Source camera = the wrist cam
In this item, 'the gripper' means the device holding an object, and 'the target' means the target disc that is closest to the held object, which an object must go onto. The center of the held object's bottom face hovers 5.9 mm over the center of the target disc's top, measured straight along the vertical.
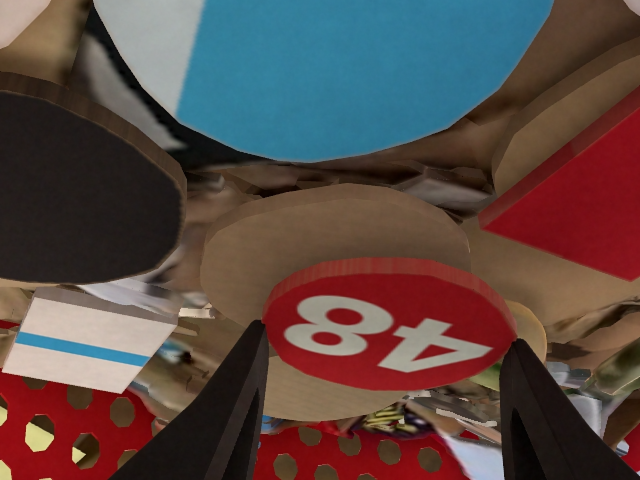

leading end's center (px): [387, 326]
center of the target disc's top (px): [332, 283]
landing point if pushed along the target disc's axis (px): [385, 303]

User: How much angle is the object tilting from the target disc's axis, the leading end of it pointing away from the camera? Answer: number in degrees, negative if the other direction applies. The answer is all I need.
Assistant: 1

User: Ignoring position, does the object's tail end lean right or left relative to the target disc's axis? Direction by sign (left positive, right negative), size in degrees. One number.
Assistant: 6

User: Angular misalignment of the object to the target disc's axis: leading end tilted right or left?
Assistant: right

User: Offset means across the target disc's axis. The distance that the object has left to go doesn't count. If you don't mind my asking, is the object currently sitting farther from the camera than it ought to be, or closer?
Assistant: farther

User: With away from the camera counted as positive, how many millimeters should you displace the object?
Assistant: -10.1 mm

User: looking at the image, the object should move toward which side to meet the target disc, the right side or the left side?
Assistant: the left side
